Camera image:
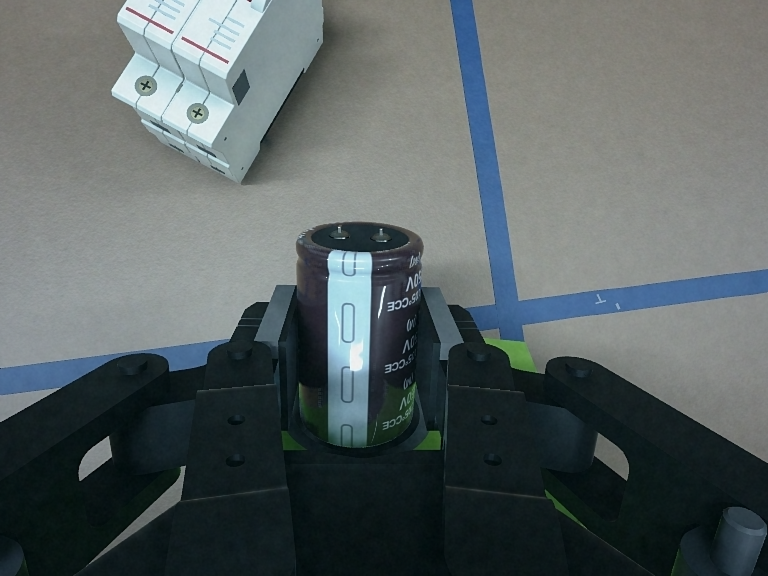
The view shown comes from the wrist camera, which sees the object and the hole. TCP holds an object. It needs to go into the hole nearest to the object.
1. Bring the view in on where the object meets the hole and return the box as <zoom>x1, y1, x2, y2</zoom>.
<zoom>140, 80, 570, 510</zoom>
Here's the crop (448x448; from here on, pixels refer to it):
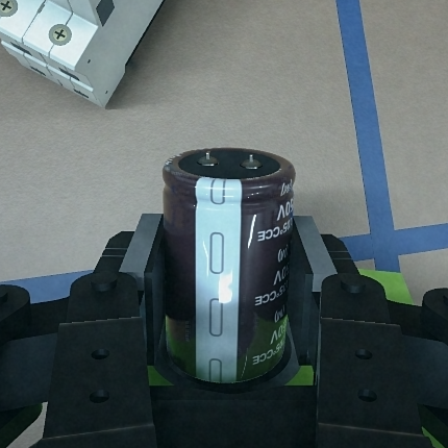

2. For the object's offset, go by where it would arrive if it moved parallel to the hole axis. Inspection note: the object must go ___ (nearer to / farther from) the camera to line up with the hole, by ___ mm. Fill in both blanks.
Farther from, 4.7 mm

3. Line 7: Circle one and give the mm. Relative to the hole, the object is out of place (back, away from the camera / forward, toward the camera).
Forward, toward the camera, 4.7 mm

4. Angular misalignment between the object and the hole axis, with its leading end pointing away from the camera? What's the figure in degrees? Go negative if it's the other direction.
-4

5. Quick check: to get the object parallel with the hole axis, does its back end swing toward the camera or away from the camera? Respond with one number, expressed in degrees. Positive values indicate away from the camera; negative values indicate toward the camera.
-4
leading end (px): (225, 348)
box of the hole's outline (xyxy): [159, 304, 291, 388]
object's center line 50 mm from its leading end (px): (229, 164)
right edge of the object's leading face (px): (283, 350)
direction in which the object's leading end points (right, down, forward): [-0.04, 0.93, 0.37]
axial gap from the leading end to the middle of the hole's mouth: 1.7 mm
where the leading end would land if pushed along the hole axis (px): (225, 353)
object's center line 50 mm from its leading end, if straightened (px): (242, 171)
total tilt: 6°
